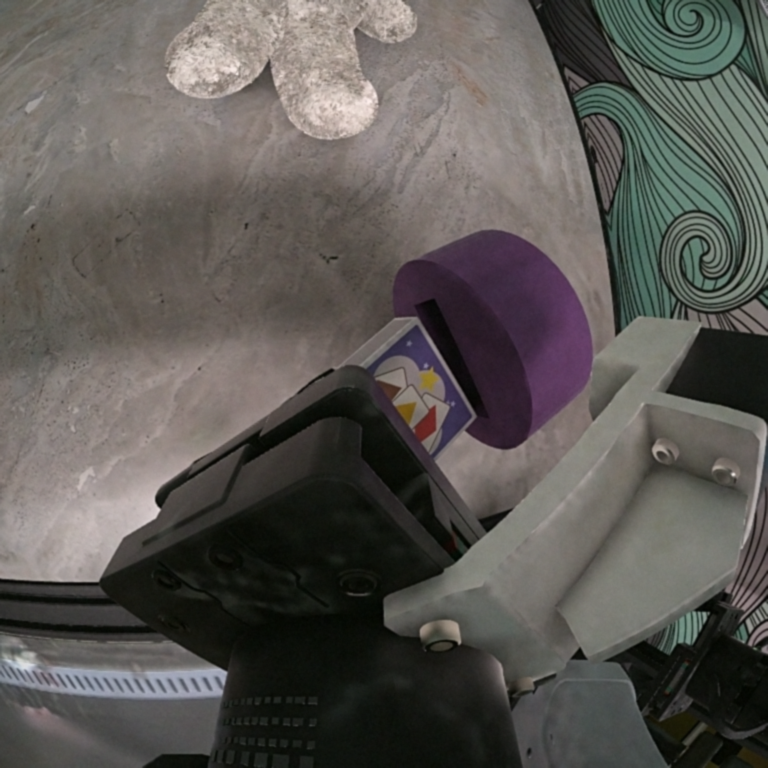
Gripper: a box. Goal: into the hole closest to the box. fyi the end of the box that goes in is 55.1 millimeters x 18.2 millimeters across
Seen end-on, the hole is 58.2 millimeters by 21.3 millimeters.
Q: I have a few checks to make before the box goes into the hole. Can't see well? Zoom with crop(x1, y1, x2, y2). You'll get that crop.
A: crop(340, 230, 580, 470)
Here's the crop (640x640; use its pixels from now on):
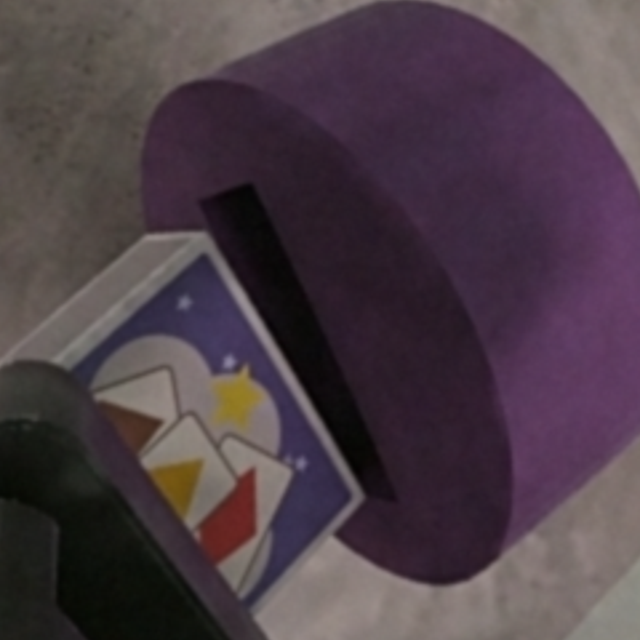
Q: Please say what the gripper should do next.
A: Tilt the box's tail end 11.3° up in the image, pivoting on its leading end. Roll it 8.6° counterclockwise, as seen from its tail end. Then slide it straight in.
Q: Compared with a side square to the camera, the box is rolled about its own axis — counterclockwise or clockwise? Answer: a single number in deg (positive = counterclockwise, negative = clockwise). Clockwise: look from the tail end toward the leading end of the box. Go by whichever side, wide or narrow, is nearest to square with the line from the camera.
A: -28.0
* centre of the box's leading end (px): [262, 366]
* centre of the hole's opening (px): [298, 348]
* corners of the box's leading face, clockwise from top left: [148, 231], [209, 228], [369, 496], [304, 477]
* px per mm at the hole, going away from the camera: 2.6
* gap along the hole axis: 7 mm
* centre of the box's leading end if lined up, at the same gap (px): [264, 369]
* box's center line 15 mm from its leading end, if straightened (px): [189, 411]
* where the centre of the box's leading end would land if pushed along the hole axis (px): [296, 345]
